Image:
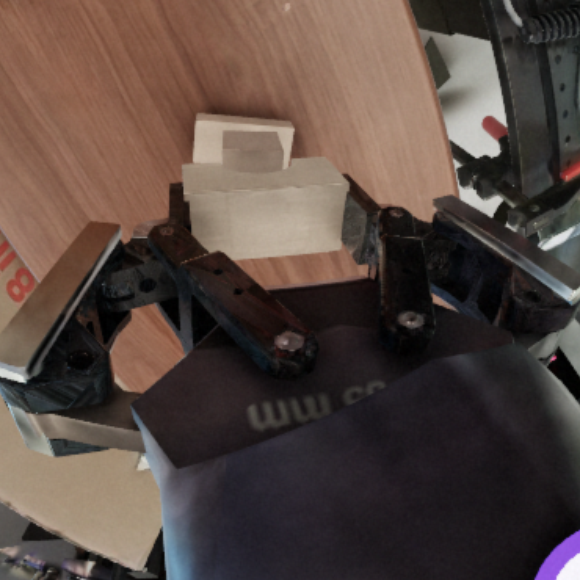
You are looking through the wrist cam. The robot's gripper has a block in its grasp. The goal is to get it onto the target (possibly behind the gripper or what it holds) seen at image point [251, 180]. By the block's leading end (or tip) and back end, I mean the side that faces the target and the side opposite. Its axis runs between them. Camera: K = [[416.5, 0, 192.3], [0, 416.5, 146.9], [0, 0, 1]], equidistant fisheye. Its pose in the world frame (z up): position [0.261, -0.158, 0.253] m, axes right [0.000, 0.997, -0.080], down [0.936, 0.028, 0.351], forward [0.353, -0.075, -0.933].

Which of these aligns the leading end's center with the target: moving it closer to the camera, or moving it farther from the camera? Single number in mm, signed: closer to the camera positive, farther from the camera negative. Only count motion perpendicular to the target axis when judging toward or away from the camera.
-3.5
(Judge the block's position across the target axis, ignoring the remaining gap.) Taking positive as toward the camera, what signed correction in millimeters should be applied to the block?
-3.5 mm
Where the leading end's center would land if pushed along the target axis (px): (252, 173)
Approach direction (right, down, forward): [0.08, -0.35, 0.93]
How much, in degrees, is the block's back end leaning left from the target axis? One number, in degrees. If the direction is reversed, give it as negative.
-7
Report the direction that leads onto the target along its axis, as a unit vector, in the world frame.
[0.00, 0.00, -1.00]
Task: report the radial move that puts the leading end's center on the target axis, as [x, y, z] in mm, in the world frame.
[3.7, -0.4, 0.0]
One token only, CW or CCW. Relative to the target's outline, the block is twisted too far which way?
CCW
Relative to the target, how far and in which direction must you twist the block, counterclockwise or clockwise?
Twist it 2° clockwise.
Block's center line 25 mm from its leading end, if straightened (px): (259, 222)
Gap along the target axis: 19.8 mm
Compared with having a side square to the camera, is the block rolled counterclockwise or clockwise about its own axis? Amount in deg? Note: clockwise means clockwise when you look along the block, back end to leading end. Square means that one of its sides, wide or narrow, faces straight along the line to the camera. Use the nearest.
Clockwise, 22°
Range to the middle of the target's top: 19.8 cm
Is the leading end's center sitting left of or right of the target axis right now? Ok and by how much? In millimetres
Right, 1.0 mm
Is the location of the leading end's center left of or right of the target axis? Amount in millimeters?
Right, 1.0 mm
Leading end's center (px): (255, 192)
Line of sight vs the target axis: 25°
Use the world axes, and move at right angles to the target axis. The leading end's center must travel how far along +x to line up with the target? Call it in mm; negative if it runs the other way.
+3.7
